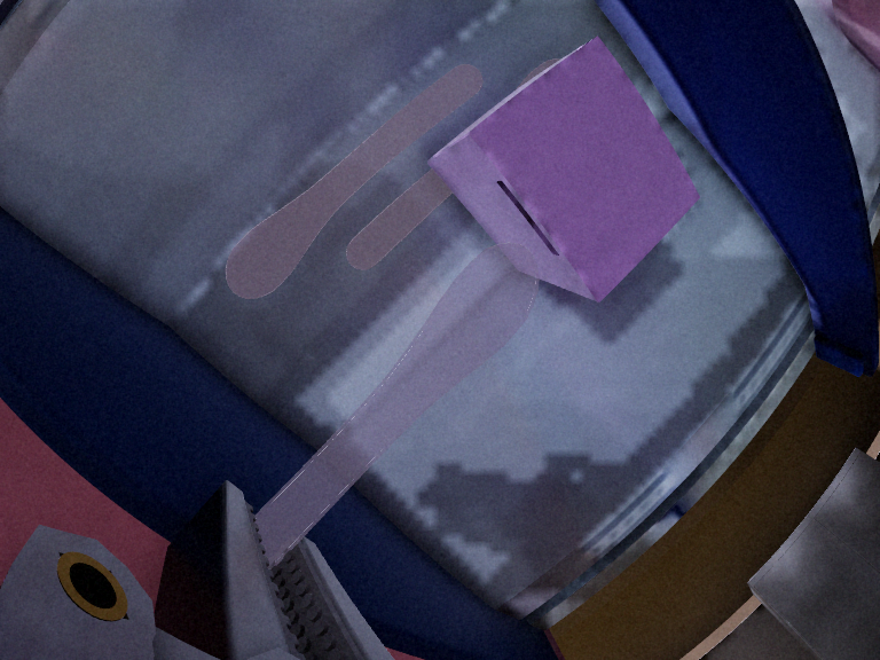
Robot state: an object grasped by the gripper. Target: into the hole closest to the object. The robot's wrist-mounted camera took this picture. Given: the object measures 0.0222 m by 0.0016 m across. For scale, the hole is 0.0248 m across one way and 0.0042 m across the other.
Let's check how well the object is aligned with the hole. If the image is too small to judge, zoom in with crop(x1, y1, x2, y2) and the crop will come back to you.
crop(210, 70, 710, 570)
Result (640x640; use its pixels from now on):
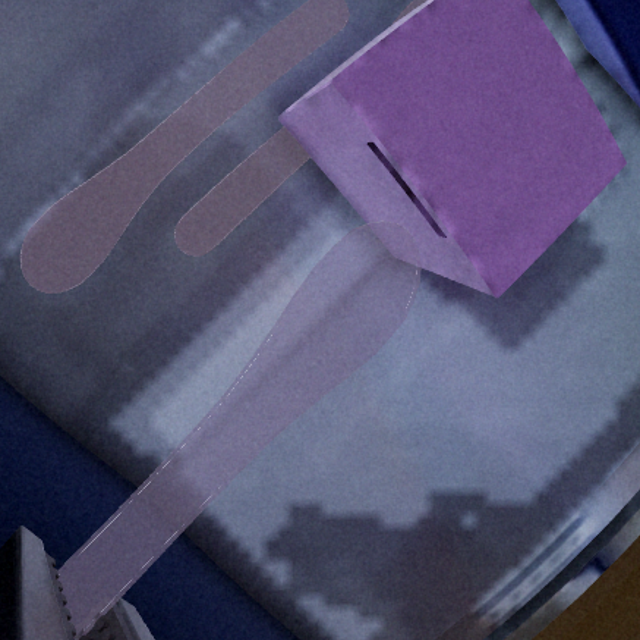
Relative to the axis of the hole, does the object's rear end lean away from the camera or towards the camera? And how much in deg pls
Towards, 18.2 degrees
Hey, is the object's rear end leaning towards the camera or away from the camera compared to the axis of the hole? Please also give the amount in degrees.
Towards, 18.2 degrees
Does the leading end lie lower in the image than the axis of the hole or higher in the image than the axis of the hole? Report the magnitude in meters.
Lower, 0.0078 m
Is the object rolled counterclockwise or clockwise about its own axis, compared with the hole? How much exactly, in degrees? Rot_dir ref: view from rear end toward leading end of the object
Clockwise, 11.8 degrees
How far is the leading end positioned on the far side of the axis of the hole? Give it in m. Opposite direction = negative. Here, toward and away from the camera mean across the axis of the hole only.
-0.0015
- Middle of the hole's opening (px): (407, 190)
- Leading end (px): (413, 239)
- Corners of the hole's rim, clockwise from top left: (365, 142), (372, 141), (447, 238), (438, 236)
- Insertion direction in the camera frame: [0.74, -0.68, -0.04]
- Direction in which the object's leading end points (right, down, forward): [0.66, -0.70, 0.27]
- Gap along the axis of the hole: 0.0064 m
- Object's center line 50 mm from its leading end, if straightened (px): (224, 414)
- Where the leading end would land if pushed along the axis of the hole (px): (436, 218)
